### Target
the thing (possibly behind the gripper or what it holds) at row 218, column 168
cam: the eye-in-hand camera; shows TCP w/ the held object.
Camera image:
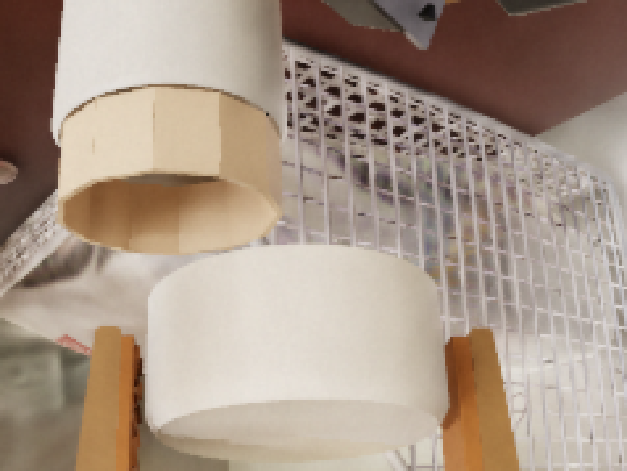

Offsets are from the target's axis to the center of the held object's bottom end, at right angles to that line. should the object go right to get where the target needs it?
no

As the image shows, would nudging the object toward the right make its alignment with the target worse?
Yes

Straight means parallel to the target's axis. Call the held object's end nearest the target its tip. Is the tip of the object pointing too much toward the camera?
No

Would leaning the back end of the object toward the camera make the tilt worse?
Yes

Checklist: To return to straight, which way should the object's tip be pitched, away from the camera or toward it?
The tip should be pitched 6° toward the camera.

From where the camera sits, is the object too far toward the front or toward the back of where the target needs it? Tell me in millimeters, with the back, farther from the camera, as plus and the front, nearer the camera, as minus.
-18.4 mm
